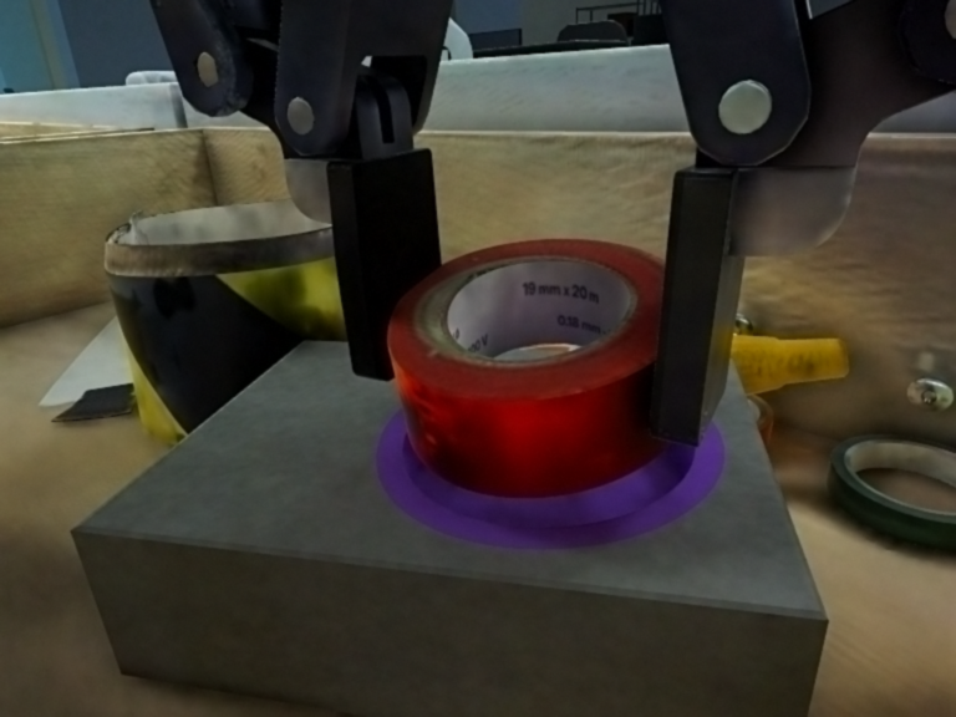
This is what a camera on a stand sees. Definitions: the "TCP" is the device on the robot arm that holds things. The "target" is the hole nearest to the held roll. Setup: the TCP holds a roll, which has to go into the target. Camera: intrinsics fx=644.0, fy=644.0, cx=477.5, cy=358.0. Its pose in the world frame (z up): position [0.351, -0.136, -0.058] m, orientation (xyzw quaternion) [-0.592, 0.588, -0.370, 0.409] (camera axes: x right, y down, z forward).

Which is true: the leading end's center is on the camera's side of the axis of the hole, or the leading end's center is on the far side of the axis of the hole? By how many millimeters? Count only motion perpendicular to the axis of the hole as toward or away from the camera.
4.2 mm to the camera's side
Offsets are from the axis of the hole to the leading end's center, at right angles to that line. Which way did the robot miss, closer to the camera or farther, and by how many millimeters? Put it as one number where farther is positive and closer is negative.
-4.2 mm
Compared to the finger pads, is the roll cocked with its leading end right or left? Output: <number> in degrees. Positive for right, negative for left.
0
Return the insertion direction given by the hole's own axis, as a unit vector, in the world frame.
[0.00, 0.00, -1.00]
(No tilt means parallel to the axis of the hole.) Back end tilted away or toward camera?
toward
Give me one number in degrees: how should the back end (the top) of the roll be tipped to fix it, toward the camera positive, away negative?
-11°
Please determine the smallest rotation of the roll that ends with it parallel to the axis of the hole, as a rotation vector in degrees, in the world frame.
[5, 10, 0]
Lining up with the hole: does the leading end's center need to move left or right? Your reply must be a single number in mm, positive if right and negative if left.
-0.1
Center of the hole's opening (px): (542, 433)
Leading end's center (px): (543, 393)
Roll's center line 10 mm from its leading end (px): (537, 346)
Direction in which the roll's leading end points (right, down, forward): [0.14, 0.83, 0.54]
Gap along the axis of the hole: 10.7 mm
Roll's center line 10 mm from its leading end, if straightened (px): (542, 340)
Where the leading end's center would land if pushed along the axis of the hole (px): (543, 445)
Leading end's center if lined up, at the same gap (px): (542, 383)
